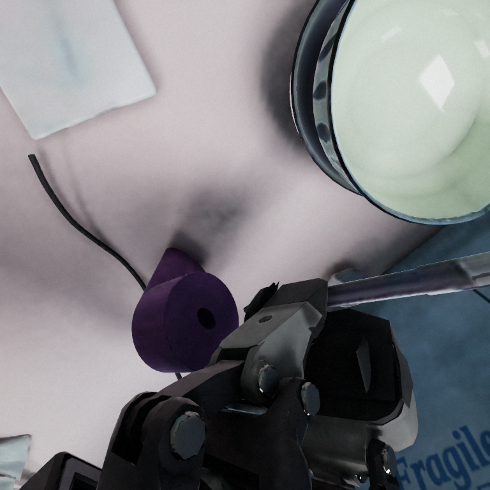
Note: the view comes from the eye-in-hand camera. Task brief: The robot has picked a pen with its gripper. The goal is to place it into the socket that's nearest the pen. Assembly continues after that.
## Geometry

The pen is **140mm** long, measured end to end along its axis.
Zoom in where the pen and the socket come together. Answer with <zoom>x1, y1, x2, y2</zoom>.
<zoom>200, 270, 300, 370</zoom>
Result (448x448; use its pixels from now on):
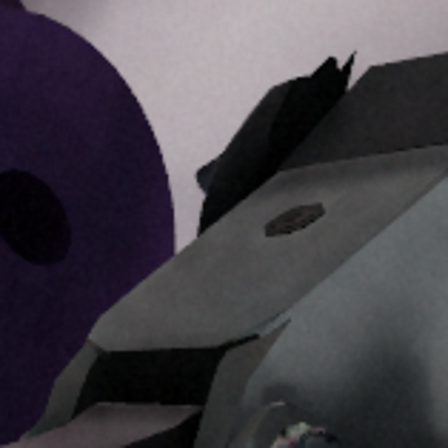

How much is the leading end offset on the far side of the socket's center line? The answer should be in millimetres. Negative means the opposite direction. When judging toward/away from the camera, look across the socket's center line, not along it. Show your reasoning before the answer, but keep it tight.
Leading end at (208, 183), socket at (31, 217)
Gap along the axis ≈ 22.0 mm
Pushed straight in, it lands at (83, 208)
Its miss has a component of 52.9 px to the far side
Scale that way ≈ 5.76 px/mm
Offset = 52.9 / 5.76 = 9.2 mm
Answer: +9.2

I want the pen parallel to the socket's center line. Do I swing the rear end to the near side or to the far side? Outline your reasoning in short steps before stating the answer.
If it were straight, the pen would be seen about 50° from end-on
It's seen about 45° from end-on
Its rear end leans 50 - 45 = 5° to the near side, so its leading end points to the far side
Answer: far side

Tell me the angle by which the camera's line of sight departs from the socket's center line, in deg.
42 deg

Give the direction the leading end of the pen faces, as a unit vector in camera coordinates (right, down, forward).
[-0.70, 0.28, 0.66]
